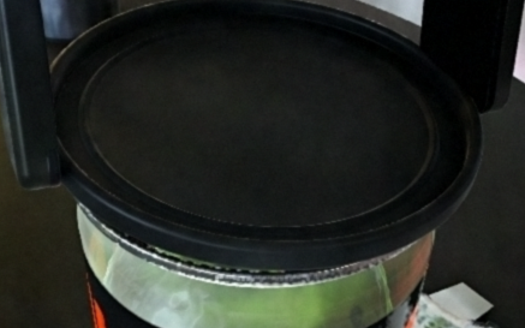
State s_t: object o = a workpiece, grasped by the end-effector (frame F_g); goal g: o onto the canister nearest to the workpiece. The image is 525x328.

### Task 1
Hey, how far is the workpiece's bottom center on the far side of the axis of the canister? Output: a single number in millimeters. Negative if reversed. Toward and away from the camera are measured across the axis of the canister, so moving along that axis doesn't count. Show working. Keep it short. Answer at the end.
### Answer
Bottom at x=258, y=117, canister at x=258, y=138
Gap along the axis ≈ 4.8 mm
Pushed straight on, it lands at x=257, y=138
Its miss has a component of 0.6 px nearer to the camera
Scale that way ≈ 2.99 px/mm
Offset = 0.6 / 2.99 = 0.2 mm
Final answer: -0.2
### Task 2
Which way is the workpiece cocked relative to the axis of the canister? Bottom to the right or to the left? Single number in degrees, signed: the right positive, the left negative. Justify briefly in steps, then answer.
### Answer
Bottom at x=258, y=117
10 mm back along its center line: x=263, y=72
If it were straight, that would be at x=260, y=71
The difference has a component of 3.2 px to the right
At about 5.52 px/mm, that's 3.2 / 5.52 = 0.6 mm
Its top leans asin(0.6 / 10) = 3° that way, so its bottom points to the left
Final answer: -3
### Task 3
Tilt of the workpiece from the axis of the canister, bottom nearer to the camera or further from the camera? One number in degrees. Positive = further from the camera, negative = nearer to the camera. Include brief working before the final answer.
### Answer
If it were straight, the workpiece would be seen about 56° from end-on
It's seen about 55° from end-on
Its top leans 56 - 55 = 1° nearer to the camera, so its bottom points further from the camera
Final answer: +1
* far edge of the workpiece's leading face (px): x=263, y=16
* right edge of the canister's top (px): x=455, y=145
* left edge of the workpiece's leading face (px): x=45, y=99
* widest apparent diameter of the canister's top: 392 px
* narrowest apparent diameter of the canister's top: 233 px
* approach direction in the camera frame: [0.00, 0.75, 0.66]
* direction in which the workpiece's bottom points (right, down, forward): [-0.06, 0.74, 0.67]
